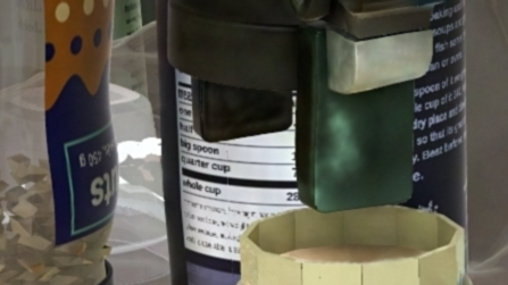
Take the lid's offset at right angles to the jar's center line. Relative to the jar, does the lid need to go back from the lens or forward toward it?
Forward toward the lens, 16.8 mm.

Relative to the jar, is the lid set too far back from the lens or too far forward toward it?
Too far back from the lens, 16.8 mm.

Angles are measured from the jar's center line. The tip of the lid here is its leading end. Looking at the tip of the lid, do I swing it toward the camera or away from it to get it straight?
Toward

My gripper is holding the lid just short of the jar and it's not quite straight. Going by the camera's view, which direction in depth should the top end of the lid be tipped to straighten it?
Away from the camera

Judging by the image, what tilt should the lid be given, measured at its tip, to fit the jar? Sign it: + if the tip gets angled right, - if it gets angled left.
2°

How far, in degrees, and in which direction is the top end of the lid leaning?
2° to the right

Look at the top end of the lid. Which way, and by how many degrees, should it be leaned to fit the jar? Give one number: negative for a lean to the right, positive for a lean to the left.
+2°

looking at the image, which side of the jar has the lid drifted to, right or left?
left

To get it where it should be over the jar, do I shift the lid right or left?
right

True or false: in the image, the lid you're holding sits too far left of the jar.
True
